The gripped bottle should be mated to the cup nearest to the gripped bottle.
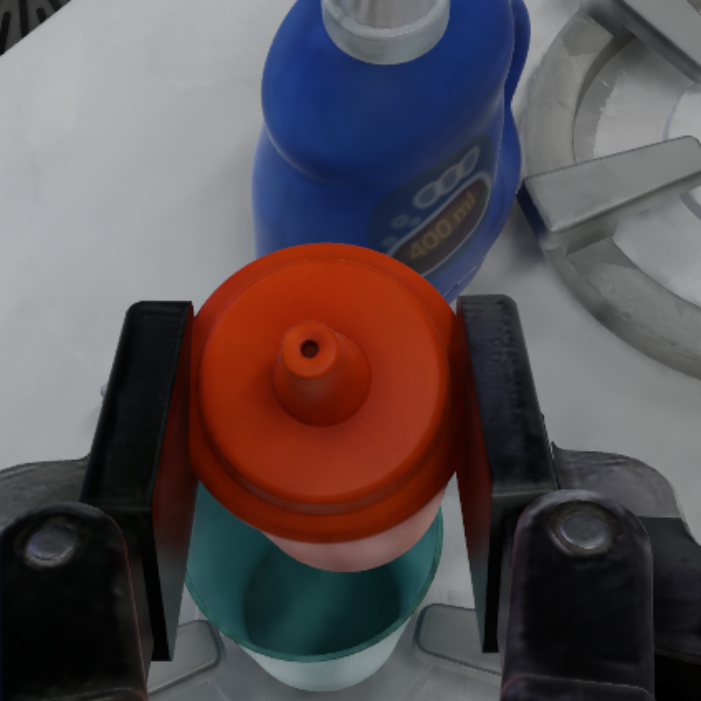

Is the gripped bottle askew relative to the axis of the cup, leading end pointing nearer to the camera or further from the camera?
Further
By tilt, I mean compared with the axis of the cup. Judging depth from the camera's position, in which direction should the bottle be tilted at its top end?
Away from the camera's position
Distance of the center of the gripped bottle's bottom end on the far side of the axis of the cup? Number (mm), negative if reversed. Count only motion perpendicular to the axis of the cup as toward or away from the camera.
5.5
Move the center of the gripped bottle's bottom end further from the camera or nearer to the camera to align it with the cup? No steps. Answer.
Nearer
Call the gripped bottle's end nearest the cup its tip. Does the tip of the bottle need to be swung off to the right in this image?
No.
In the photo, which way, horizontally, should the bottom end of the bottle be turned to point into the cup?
Left
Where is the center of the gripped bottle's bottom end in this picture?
(345, 471)
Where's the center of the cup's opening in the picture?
(309, 527)
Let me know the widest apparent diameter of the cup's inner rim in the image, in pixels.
256 px
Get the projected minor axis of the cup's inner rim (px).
243 px
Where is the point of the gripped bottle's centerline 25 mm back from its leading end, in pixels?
(341, 454)
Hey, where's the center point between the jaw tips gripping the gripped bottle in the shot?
(323, 361)
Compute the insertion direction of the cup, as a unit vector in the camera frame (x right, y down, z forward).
[0.01, 0.39, 0.92]
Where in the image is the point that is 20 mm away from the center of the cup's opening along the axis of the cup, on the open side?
(303, 494)
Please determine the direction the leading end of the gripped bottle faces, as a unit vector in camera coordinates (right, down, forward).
[0.01, 0.19, 0.98]
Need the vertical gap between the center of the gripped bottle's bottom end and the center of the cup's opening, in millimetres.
12.7 mm
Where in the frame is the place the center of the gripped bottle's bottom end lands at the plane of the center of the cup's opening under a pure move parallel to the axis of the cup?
(347, 493)
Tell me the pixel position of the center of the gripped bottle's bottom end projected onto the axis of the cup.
(305, 507)
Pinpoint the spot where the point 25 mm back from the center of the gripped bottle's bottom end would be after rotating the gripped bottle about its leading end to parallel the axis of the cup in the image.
(341, 422)
